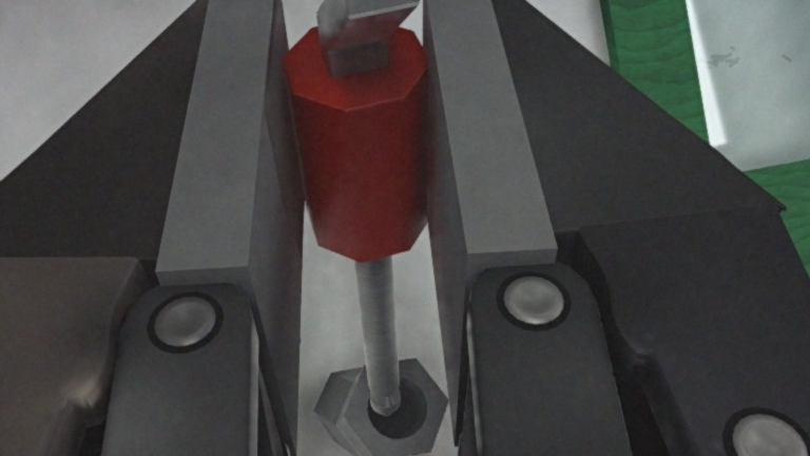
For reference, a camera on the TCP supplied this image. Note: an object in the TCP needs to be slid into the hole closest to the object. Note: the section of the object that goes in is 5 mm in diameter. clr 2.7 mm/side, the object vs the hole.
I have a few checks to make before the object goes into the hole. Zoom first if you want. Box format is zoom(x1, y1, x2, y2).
zoom(310, 286, 480, 456)
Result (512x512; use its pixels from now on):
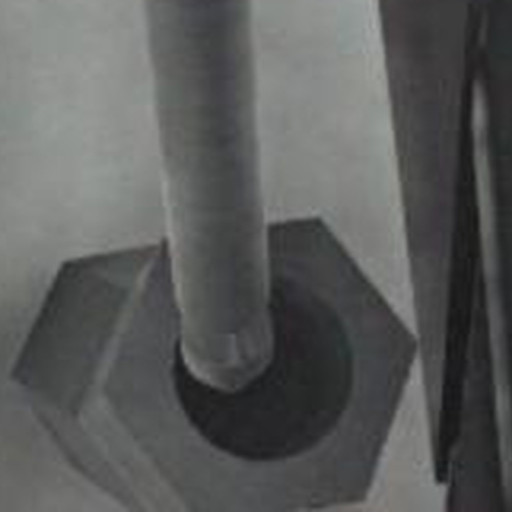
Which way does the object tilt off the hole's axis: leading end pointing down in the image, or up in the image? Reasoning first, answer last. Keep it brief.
Leading end at (230, 375)
30 mm back along its center line: (203, 71)
If it were straight, that would be at (307, 324)
The difference has a component of 259.2 px up in the image
At about 22.08 px/mm, that's 259.2 / 22.08 = 11.7 mm
Its tail end leans asin(11.7 / 30) = 23° that way, so its leading end points down in the image
Answer: down
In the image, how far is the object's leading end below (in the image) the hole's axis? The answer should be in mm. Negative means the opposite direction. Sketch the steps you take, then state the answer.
Leading end at (230, 375), hole at (263, 367)
Gap along the axis ≈ 1.9 mm
Pushed straight in, it lands at (226, 378)
Its miss has a component of 11.2 px down in the image
Scale that way ≈ 17.91 px/mm
Offset = 11.2 / 17.91 = 0.6 mm
Answer: 0.6
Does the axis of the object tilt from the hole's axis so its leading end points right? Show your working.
Leading end at (230, 375)
30 mm back along its center line: (203, 71)
If it were straight, that would be at (307, 324)
The difference has a component of 97.4 px left
At about 21.89 px/mm, that's 97.4 / 21.89 = 4.4 mm
Its tail end leans asin(4.4 / 30) = 8° that way, so its leading end points right
Answer: yes
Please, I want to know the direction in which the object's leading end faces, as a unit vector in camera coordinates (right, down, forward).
[0.02, 0.65, 0.76]
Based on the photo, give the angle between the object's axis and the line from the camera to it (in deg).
27°
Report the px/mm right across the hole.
17.3
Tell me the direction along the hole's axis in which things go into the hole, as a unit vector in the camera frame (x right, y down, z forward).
[-0.14, 0.30, 0.94]
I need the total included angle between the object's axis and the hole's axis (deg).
25°
